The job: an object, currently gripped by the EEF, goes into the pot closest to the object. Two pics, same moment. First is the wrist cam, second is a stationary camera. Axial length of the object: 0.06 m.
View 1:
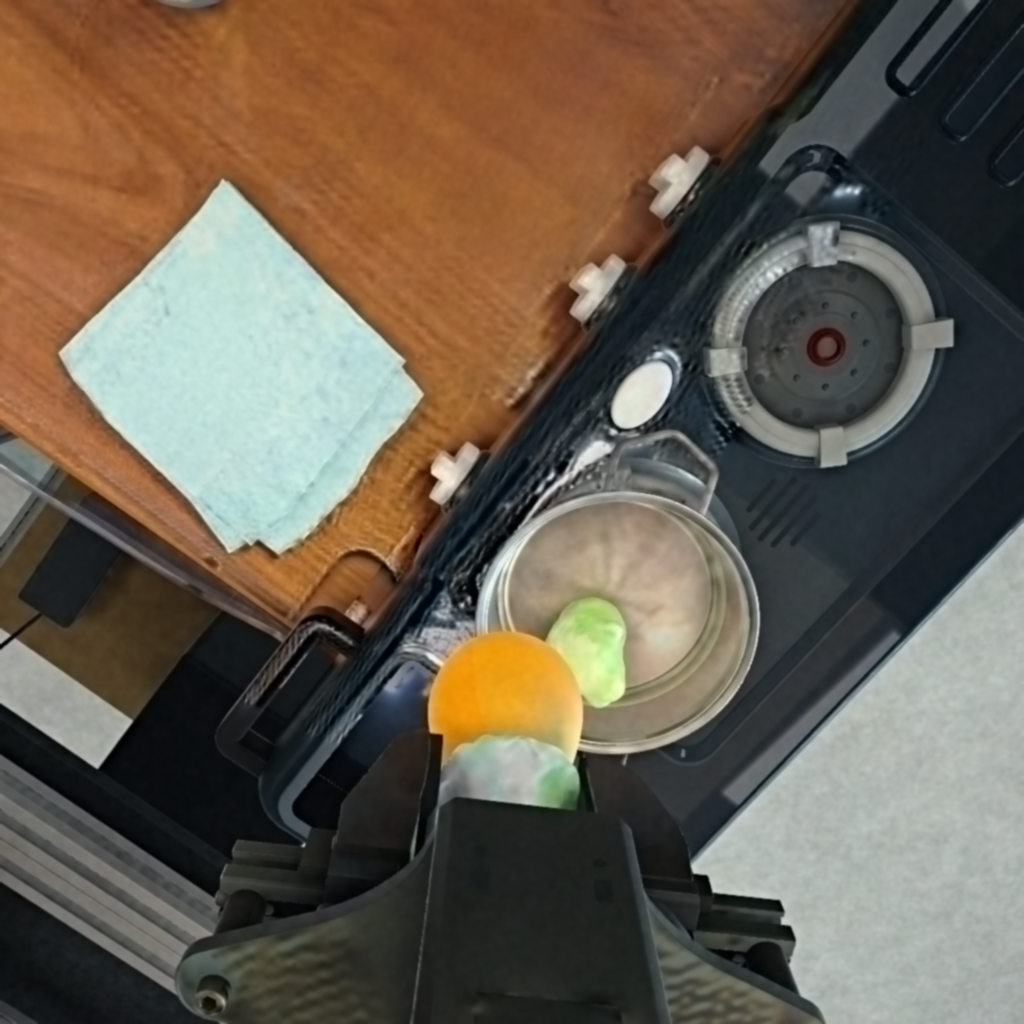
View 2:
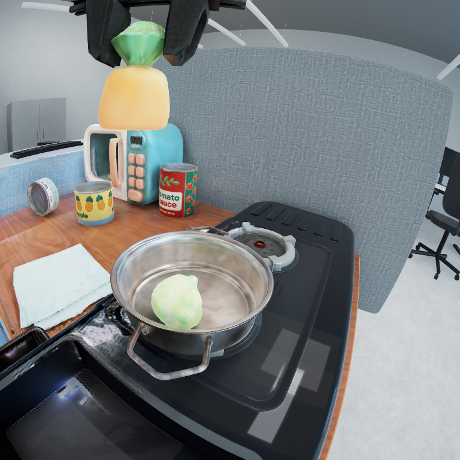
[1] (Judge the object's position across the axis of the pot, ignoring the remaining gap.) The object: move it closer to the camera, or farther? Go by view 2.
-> Closer
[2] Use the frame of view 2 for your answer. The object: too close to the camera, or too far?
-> Too far
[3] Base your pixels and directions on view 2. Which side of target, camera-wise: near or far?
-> Far.
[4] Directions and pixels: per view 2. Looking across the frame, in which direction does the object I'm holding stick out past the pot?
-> To the left.
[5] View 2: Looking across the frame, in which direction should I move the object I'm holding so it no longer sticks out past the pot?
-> To the right.
